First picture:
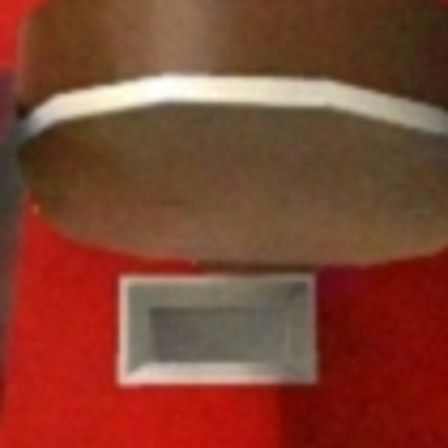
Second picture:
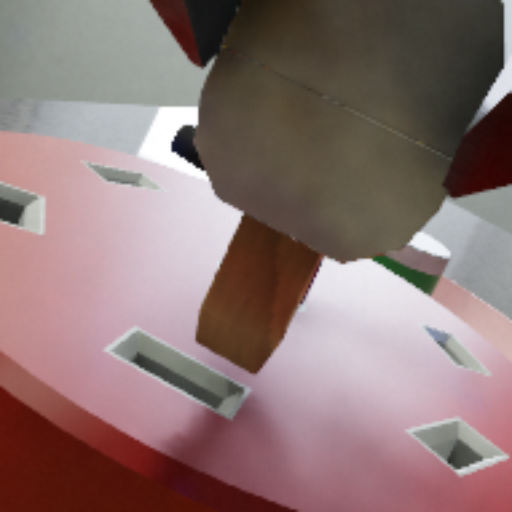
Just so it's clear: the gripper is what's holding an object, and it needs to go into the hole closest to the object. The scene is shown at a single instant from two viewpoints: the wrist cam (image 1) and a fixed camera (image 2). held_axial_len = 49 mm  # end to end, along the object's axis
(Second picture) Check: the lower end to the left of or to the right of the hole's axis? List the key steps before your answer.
Lower end at (225, 357), hole at (180, 370)
Gap along the axis ≈ 1.6 mm
Pushed straight in, it lands at (219, 370)
Its miss has a component of 35.2 px to the right
Scale that way ≈ 9.77 px/mm
Offset = 35.2 / 9.77 = 3.6 mm
Answer: right
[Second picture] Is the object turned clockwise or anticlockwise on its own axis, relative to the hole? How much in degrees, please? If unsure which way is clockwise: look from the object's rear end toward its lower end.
3° clockwise
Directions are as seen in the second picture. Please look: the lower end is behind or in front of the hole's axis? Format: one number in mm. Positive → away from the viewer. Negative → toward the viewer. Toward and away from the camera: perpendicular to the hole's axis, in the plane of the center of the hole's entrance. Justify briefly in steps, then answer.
The second picture: lower end at (225, 357), hole at (180, 370)
The first picture: lower end at (260, 262), hole at (217, 329)
Let g be the gap along the axis, d the offset away from the second picture's camera, and s the offset to the right in the second picture
s ≈ 3.6 mm
In the second picture it looks 3.1 mm out along the axis: 0.91 g + 0.42 d - 0.01 s = 3.1
In the first picture it looks 4.5 mm out along the axis: 0.28 g + 0.96 d + 0.06 s = 4.5
Solving: g = 1.6 mm, d = 4.0 mm
Answer: 4.0
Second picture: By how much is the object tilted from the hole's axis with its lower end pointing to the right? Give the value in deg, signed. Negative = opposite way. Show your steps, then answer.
Lower end at (225, 357)
30 mm back along its center line: (345, 101)
If it were straight, that would be at (351, 101)
The difference has a component of 5.6 px to the left
At about 9.87 px/mm, that's 5.6 / 9.87 = 0.6 mm
Its rear end leans asin(0.6 / 30) = 1° that way, so its lower end points to the right
Answer: 1
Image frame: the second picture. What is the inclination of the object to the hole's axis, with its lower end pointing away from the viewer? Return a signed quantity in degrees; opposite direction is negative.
4
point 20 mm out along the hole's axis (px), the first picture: (211, 238)
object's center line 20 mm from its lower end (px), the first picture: (256, 186)
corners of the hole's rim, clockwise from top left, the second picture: (117, 351), (139, 334), (239, 388), (224, 410)
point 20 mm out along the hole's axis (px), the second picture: (266, 192)
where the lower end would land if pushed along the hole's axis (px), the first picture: (260, 269)
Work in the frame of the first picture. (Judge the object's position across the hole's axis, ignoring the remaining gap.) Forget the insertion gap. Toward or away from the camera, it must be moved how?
Toward the camera
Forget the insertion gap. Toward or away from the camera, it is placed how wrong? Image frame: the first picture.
Too far away from the camera
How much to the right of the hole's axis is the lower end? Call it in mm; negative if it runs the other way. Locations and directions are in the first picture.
3.2
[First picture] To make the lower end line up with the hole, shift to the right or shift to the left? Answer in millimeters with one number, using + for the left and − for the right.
3.2
